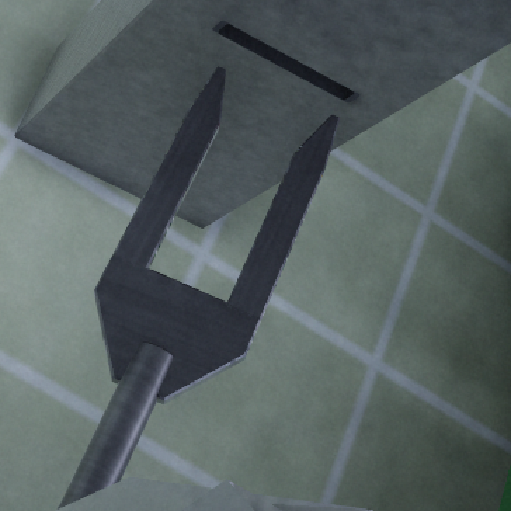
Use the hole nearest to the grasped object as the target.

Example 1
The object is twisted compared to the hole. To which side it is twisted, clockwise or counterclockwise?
Counterclockwise
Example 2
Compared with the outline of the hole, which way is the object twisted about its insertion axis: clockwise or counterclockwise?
It's twisted counterclockwise.
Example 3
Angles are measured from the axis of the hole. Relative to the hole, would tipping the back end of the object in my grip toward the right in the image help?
Yes
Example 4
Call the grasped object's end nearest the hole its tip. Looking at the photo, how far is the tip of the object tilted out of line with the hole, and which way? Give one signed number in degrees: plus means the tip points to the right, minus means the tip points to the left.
6°
